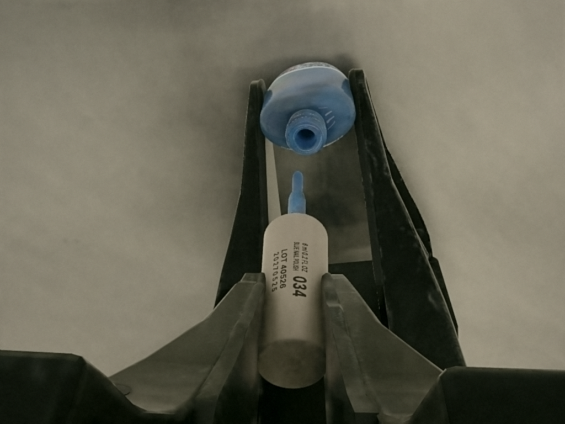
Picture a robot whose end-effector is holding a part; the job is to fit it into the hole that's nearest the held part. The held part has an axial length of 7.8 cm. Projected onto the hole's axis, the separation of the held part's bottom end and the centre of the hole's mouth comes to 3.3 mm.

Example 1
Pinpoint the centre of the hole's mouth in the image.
(305, 139)

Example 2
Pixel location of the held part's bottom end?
(297, 173)

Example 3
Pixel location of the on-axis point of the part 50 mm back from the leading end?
(294, 277)

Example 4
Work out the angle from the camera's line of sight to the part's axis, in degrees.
30.3 deg

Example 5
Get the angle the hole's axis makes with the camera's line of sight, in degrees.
21.3 deg

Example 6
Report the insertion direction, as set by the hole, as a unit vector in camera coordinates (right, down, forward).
[0.05, -0.47, 0.88]

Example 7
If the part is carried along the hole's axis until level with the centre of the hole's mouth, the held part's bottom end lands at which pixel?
(298, 168)

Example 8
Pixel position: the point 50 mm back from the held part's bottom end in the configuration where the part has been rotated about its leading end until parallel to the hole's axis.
(291, 260)

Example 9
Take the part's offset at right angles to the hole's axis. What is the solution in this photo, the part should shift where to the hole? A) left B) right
B

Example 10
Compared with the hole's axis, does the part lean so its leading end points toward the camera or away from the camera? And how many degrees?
Toward, 5.8 deg

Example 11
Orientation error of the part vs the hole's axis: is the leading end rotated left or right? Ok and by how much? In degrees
Left, 1.0 deg

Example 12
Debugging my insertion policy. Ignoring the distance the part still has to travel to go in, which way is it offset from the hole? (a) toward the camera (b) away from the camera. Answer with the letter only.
b

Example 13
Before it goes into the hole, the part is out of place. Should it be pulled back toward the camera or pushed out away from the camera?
Pulled back
